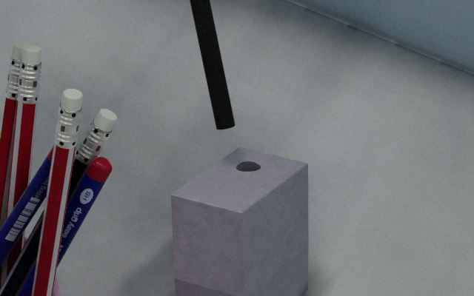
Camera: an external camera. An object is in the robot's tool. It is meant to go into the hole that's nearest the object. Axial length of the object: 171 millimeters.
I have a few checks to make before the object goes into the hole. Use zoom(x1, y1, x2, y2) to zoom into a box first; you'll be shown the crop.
zoom(150, 30, 310, 190)
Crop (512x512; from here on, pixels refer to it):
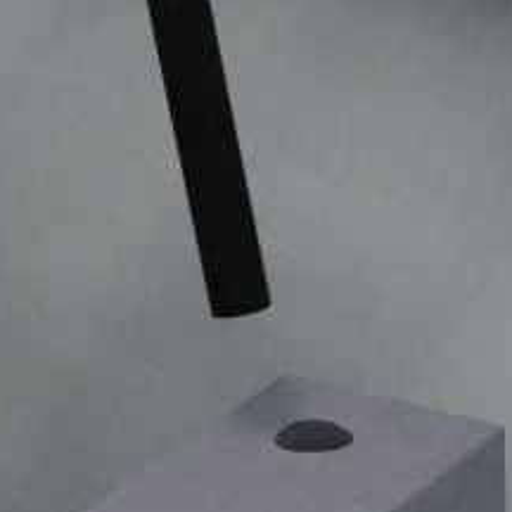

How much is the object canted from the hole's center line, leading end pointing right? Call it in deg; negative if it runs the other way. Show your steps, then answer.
Leading end at [241, 306]
30 mm back along its center line: [191, 67]
If it were straight, that would be at [235, 69]
The difference has a component of 43.7 px left
At about 8.63 px/mm, that's 43.7 / 8.63 = 5.1 mm
Its tail end leans asin(5.1 / 30) = 10° that way, so its leading end points right
Final answer: +10

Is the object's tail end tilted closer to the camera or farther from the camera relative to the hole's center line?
farther

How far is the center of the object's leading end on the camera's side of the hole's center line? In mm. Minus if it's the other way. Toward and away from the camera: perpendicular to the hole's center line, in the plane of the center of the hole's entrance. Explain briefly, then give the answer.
Leading end at [241, 306], hole at [313, 436]
Gap along the axis ≈ 17.4 mm
Pushed straight in, it lands at [244, 440]
Its miss has a component of 2.3 px closer to the camera
Scale that way ≈ 3.58 px/mm
Offset = 2.3 / 3.58 = 0.6 mm
Final answer: +0.6

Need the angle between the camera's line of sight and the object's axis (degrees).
71°

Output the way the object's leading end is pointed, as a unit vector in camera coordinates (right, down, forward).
[0.19, 0.92, 0.34]

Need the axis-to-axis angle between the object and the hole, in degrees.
11°

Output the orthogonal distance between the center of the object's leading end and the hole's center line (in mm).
8.2 mm
